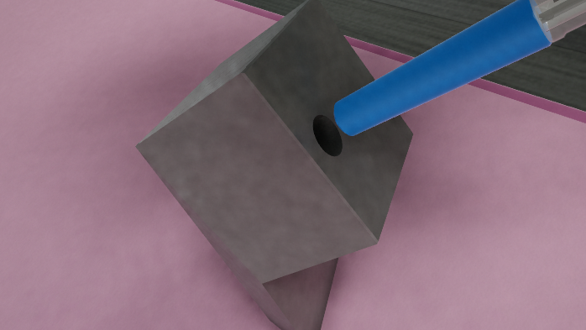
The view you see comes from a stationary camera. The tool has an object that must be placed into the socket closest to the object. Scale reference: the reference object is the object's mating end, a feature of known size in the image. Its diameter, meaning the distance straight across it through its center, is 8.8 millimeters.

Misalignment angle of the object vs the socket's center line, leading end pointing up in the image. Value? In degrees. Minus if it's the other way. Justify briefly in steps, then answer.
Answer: Leading end at (342, 120)
30 mm back along its center line: (478, 51)
If it were straight, that would be at (476, 49)
The difference has a component of 2.6 px down in the image
At about 5.74 px/mm, that's 2.6 / 5.74 = 0.5 mm
Its tail end leans asin(0.5 / 30) = 1° that way, so its leading end points up in the image
=> 1
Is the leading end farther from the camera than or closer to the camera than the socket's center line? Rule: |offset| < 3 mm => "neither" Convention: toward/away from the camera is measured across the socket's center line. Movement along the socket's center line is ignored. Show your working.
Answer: Leading end at (342, 120), socket at (327, 135)
Gap along the axis ≈ 5.3 mm
Pushed straight in, it lands at (323, 130)
Its miss has a component of 1.5 px closer to the camera
Scale that way ≈ 2.47 px/mm
Offset = 1.5 / 2.47 = 0.6 mm
=> neither
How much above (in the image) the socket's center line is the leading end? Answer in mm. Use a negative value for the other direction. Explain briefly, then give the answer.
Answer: Leading end at (342, 120), socket at (327, 135)
Gap along the axis ≈ 5.3 mm
Pushed straight in, it lands at (323, 130)
Its miss has a component of 6.5 px up in the image
Scale that way ≈ 4.71 px/mm
Offset = 6.5 / 4.71 = 1.4 mm
=> 1.4
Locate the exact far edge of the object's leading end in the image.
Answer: (350, 116)
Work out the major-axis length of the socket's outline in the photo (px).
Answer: 45
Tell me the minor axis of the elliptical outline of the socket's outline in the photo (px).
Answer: 24
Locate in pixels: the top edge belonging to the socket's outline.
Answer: (317, 115)
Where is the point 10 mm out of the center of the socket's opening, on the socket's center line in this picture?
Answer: (365, 115)
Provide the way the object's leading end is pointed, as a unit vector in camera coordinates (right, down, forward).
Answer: [-0.74, 0.35, 0.57]
